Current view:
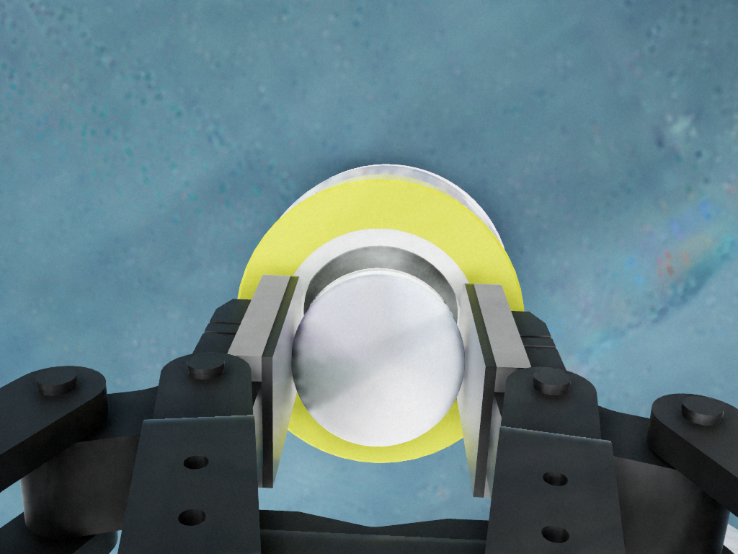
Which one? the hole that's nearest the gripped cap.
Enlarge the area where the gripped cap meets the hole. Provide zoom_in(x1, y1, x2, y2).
zoom_in(210, 120, 560, 470)
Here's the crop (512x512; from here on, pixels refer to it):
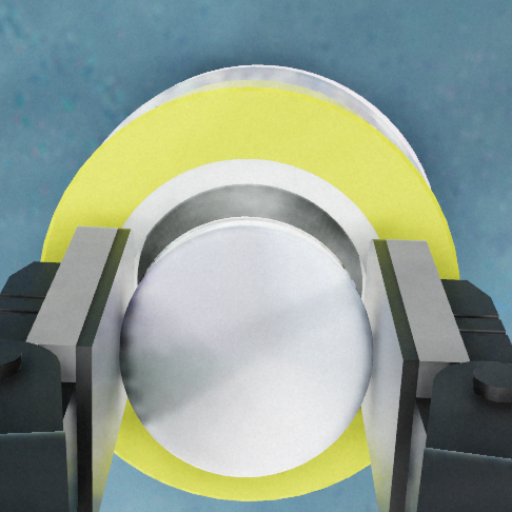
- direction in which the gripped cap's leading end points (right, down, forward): [0.02, -0.08, 1.00]
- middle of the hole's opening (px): x=247, y=300
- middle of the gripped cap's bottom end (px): x=247, y=327

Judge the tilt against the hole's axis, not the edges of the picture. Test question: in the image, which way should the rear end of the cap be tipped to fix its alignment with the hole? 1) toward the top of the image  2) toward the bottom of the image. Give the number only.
2
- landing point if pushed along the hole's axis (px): x=247, y=324

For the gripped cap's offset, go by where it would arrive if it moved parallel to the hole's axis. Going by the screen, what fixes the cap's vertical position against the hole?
Bring it higher

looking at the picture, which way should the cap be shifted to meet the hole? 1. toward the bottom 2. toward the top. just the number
2
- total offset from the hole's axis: 3 mm
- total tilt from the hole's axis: 4°
